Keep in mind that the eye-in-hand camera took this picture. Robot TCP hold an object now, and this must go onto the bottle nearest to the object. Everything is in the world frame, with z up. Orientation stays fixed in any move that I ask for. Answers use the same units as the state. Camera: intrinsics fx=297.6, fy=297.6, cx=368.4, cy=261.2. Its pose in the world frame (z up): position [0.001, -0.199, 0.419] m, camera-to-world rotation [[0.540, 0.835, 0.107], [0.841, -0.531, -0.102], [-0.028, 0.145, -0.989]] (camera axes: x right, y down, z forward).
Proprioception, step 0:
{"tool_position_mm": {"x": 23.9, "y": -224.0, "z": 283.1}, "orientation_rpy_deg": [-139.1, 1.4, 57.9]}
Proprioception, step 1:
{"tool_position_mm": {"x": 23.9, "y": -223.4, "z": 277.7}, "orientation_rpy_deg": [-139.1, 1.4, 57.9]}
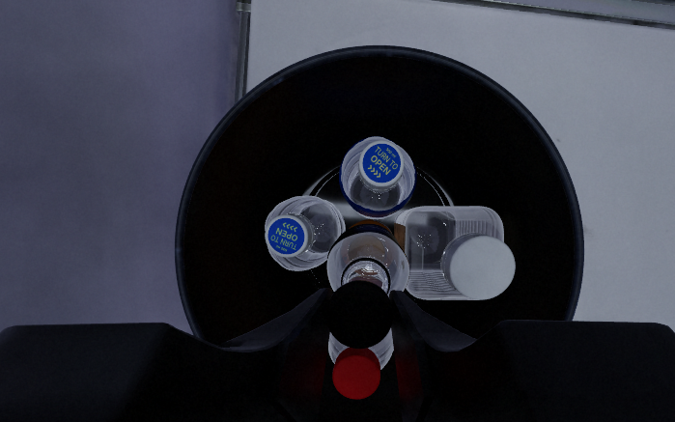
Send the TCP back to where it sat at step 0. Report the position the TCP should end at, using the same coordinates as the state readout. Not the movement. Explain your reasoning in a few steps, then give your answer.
Now at {"x": 23.9, "y": -223.4, "z": 277.7}
Move by {"x": 0.0, "y": -0.6, "z": 5.4}
x: 23.9 + 0.0 = 23.9
y: -223.4 - 0.6 = -224.0
z: 277.7 + 5.4 = 283.1
So: {"x": 23.9, "y": -224.0, "z": 283.1}
